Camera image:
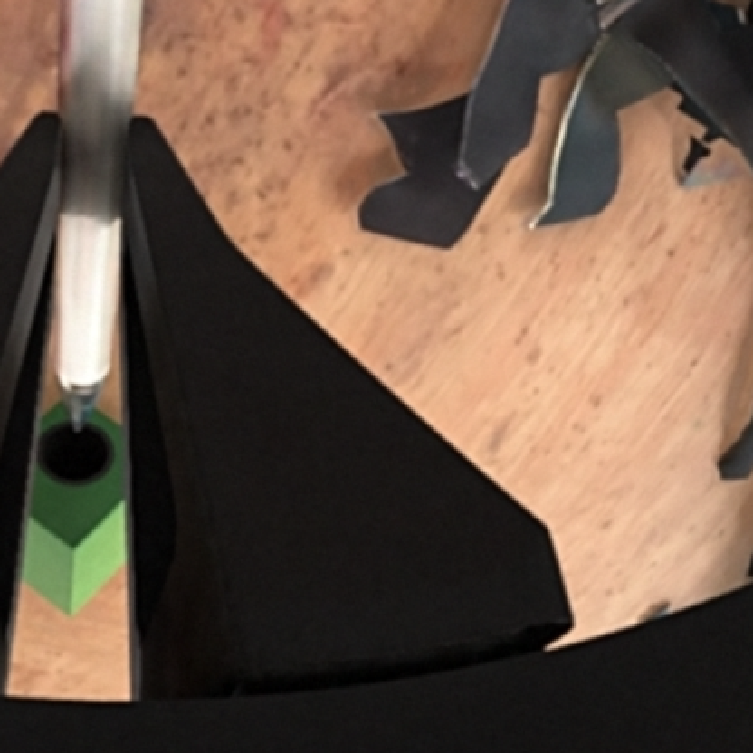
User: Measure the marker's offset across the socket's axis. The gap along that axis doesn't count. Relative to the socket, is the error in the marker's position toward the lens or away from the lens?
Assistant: Toward the lens

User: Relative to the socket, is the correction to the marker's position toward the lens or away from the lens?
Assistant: Away from the lens
